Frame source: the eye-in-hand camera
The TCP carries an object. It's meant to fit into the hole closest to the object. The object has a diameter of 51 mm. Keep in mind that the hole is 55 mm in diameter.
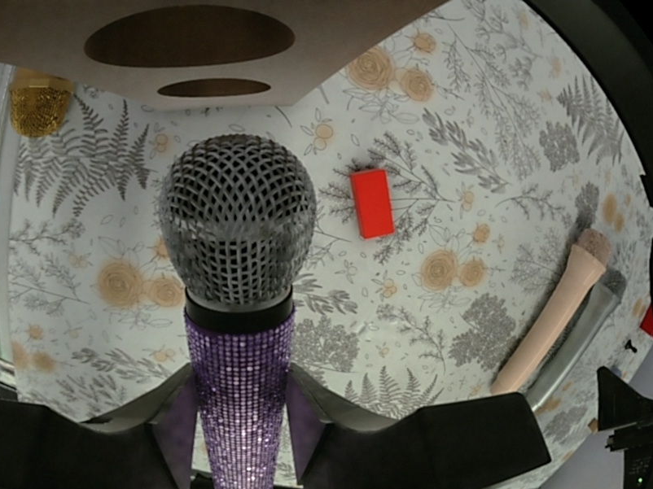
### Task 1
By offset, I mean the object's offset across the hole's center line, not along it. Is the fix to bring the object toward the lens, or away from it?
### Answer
Toward the lens, 12.7 mm.
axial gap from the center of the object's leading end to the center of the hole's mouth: 25.8 mm
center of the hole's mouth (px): x=189, y=44
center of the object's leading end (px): x=237, y=133
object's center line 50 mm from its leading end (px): x=238, y=277
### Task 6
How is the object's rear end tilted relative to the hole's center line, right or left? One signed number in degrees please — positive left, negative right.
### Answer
0
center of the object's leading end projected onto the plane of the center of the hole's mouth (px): x=236, y=54
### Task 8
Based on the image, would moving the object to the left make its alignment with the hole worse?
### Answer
No
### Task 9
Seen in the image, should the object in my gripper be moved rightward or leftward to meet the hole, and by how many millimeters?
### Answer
Leftward, 13.0 mm
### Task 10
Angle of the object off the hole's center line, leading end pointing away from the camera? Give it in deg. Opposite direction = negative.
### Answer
-4
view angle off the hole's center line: 72°
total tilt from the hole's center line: 4°
